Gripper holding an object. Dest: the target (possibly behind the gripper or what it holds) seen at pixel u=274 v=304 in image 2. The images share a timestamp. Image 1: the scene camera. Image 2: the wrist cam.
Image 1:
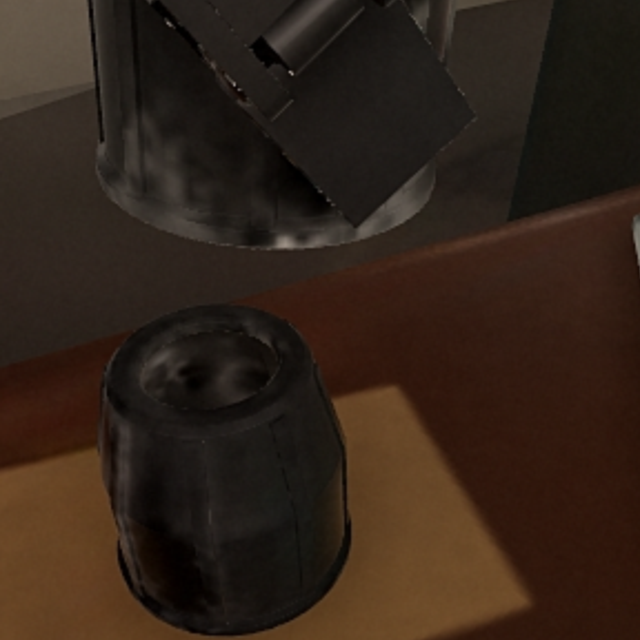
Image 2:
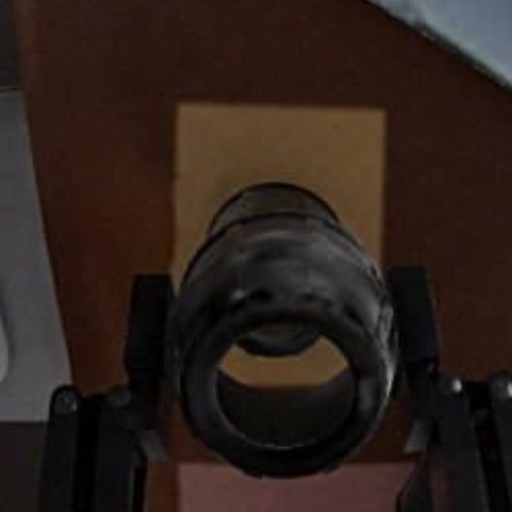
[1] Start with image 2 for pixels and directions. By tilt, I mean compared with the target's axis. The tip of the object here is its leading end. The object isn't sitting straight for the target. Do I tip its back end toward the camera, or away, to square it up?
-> Away
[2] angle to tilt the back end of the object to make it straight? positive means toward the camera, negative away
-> -6°
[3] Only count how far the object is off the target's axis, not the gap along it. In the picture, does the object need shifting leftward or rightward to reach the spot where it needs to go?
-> It needs shifting leftward.
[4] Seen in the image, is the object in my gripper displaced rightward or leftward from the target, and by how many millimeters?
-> Rightward, 2 mm
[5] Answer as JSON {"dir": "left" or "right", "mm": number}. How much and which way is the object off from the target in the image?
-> {"dir": "right", "mm": 2}
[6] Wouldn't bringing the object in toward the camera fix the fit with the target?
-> No
